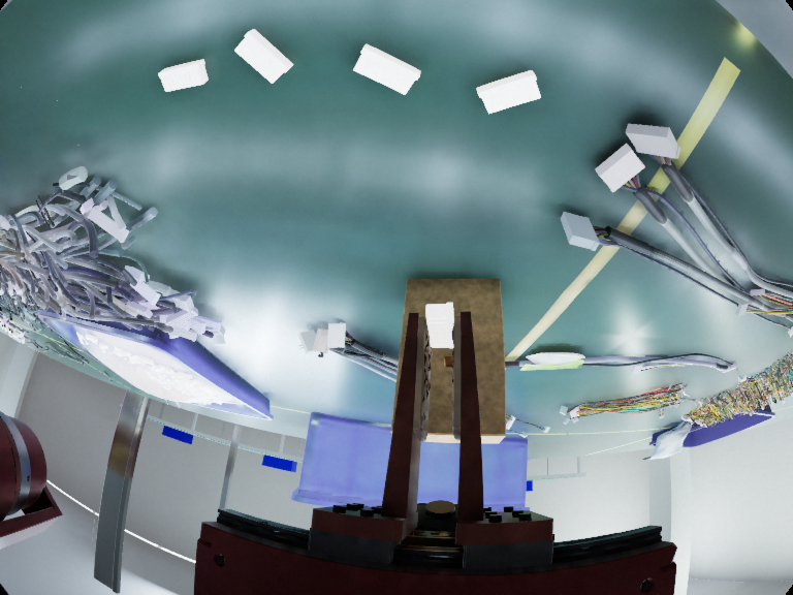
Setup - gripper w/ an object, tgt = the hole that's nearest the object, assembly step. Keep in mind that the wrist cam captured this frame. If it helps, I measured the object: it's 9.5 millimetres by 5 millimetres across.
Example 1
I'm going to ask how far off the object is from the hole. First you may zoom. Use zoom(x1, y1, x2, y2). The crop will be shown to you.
zoom(370, 290, 510, 430)
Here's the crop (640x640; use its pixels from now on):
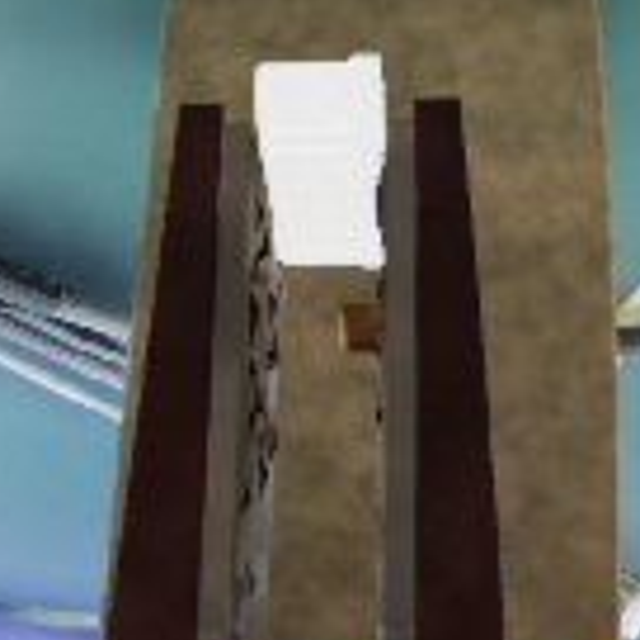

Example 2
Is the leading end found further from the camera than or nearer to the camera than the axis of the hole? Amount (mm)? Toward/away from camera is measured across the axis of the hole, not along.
8.1 mm nearer

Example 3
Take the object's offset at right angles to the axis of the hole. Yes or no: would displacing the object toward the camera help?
No

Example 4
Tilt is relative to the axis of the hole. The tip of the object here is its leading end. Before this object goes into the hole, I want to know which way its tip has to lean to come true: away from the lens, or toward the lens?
Away from the lens

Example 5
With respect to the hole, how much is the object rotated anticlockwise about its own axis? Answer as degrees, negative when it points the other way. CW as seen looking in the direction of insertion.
2.5
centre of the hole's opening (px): (387, 328)
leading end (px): (333, 245)
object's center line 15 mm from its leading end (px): (322, 128)
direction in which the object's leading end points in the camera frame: [0.16, 0.70, 0.70]
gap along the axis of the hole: 40.7 mm
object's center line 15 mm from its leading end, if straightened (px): (324, 163)
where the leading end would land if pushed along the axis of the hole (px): (348, 400)
